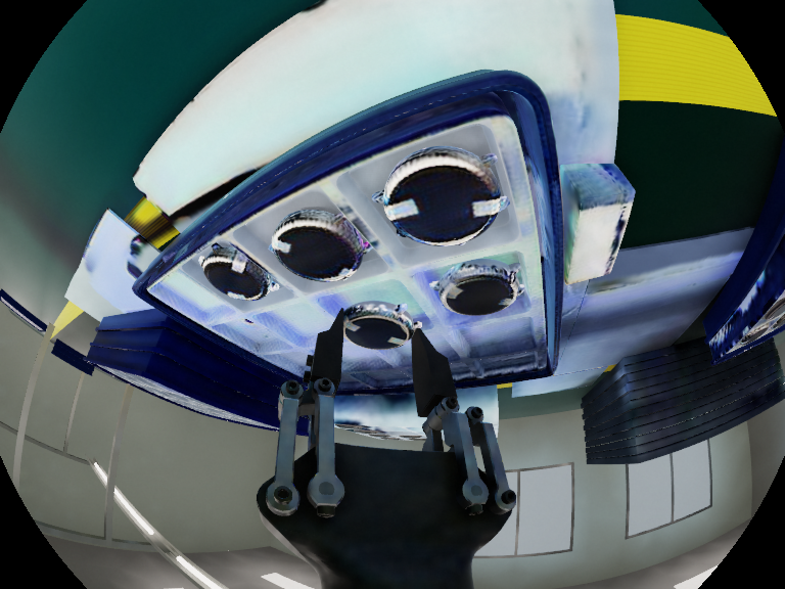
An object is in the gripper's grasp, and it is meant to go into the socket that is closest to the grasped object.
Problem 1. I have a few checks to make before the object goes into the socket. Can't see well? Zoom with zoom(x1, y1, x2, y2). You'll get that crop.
zoom(280, 190, 490, 400)
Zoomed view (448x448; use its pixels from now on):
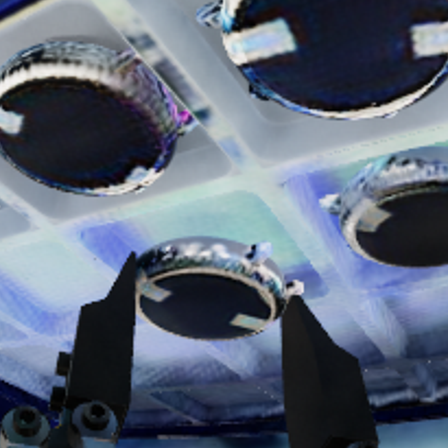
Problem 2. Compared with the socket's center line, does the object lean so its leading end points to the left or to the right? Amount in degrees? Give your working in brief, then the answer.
Leading end at [208, 274]
10 mm back along its center line: [205, 303]
If it were straight, that would be at [205, 304]
The difference has a component of 0.6 px to the right
At about 3.54 px/mm, that's 0.6 / 3.54 = 0.2 mm
Its rear end leans asin(0.2 / 10) = 1° that way, so its leading end points to the left
Final answer: 1° left
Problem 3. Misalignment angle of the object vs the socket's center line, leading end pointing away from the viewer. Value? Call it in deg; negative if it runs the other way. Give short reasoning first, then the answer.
Leading end at [208, 274]
10 mm back along its center line: [205, 303]
If it were straight, that would be at [205, 304]
The difference has a component of 1.3 px toward the viewer
At about 1.49 px/mm, that's 1.3 / 1.49 = 0.9 mm
Its rear end leans asin(0.9 / 10) = 5° that way, so its leading end points away from the viewer
Final answer: 5
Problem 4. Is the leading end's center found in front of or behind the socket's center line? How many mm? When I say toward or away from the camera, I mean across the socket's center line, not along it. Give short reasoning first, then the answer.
Leading end at [208, 274], socket at [207, 267]
Gap along the axis ≈ 2.2 mm
Pushed straight in, it lands at [209, 267]
Its miss has a component of 0.1 px away from the viewer
Scale that way ≈ 1.63 px/mm
Offset = 0.1 / 1.63 = 0.1 mm
Final answer: 0.1 mm behind
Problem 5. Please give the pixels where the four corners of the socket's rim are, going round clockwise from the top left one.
[65, 232], [253, 187], [336, 296], [177, 320]
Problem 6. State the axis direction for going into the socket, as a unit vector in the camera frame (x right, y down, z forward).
[0.06, -0.84, 0.54]
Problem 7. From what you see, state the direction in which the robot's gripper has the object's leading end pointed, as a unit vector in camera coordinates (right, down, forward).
[0.04, -0.79, 0.61]
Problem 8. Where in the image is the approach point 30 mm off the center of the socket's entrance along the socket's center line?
[197, 363]
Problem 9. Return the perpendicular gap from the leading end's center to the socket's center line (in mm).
0.4
